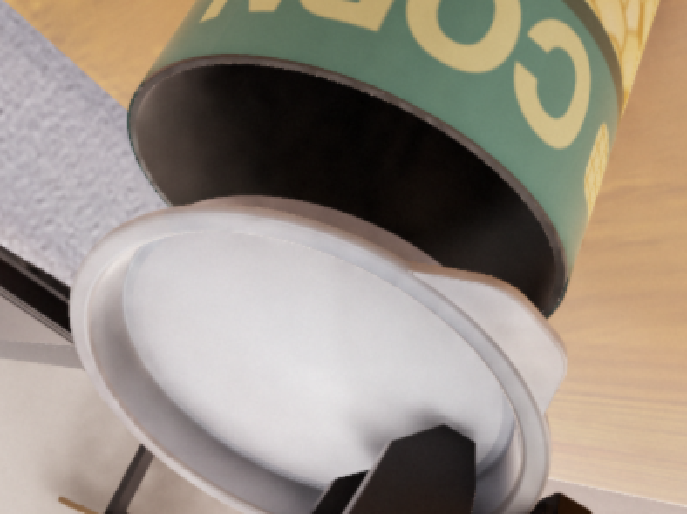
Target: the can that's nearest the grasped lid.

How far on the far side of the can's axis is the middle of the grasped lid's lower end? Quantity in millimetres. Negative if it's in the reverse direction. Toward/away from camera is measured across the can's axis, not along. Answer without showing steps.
8.0
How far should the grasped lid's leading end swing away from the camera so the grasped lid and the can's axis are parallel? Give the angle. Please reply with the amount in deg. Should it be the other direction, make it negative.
-19
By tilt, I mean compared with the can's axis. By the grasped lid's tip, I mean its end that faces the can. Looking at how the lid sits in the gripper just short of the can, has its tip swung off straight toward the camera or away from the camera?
Its tip has swung 19° away from the camera.
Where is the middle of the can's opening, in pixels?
(330, 223)
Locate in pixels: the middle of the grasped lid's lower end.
(307, 363)
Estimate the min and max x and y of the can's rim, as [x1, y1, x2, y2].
[136, 65, 555, 338]
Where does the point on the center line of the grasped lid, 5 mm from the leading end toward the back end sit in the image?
(295, 390)
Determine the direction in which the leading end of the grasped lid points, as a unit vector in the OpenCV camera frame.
[0.38, -0.63, 0.67]
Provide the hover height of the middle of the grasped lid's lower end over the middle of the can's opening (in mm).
17.6
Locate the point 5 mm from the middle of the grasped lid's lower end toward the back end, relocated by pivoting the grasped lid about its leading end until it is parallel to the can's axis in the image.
(293, 395)
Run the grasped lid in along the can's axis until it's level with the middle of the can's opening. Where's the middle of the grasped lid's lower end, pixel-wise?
(354, 261)
